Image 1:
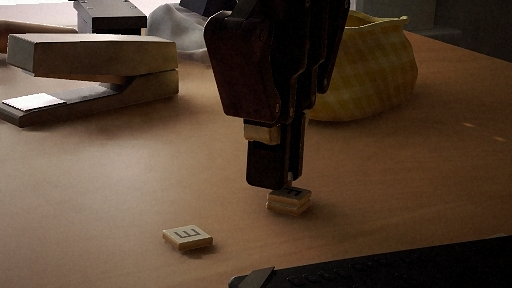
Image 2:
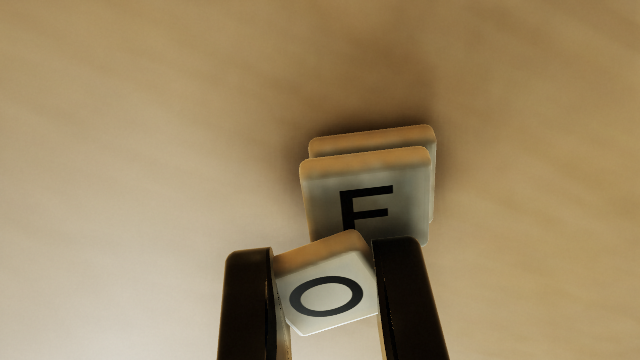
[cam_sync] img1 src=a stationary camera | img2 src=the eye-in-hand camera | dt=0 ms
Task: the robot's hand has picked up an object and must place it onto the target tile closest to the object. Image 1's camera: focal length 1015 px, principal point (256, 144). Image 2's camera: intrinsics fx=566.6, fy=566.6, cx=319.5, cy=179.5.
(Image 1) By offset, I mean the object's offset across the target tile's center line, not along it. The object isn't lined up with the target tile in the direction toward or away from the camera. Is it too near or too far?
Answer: Too far

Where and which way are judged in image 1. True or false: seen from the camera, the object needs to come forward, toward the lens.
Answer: True

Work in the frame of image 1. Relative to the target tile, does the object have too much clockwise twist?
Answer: No.

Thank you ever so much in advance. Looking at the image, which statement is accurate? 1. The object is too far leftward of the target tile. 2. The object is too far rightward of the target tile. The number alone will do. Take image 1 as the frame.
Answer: 1

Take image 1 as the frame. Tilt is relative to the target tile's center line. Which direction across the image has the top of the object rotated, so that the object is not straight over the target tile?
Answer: Left

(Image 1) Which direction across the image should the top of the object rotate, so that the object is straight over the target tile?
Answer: Right
